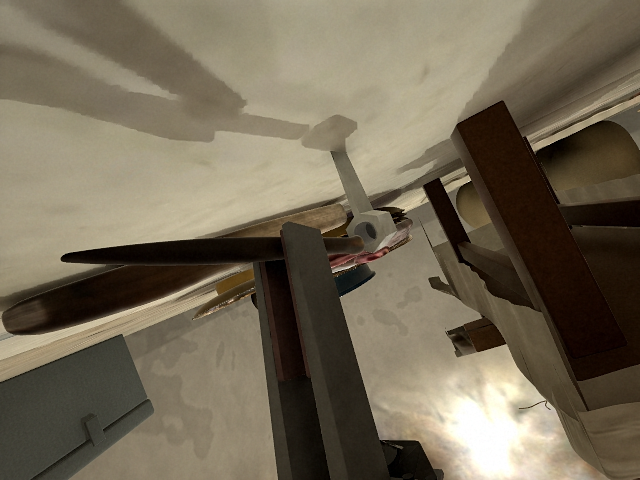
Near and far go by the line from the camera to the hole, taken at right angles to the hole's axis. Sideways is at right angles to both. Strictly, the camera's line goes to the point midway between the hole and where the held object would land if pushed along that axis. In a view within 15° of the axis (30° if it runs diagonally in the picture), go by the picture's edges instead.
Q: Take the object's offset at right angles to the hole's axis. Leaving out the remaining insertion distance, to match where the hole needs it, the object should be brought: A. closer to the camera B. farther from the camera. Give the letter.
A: A

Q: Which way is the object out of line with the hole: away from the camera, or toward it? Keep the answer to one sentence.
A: It is out of line away from the camera.

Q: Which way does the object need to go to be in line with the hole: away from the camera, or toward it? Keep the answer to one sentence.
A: It needs to go toward the camera.

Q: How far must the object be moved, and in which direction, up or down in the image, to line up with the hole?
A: 4.7 mm up

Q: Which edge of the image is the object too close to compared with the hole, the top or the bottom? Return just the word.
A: bottom

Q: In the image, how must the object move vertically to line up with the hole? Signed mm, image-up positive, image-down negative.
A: +4.7 mm

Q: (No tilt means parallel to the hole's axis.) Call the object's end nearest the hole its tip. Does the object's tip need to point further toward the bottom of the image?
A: No

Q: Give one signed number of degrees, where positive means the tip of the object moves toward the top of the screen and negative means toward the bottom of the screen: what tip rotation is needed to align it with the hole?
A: 11

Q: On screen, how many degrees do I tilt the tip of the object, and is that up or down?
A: 11°, up
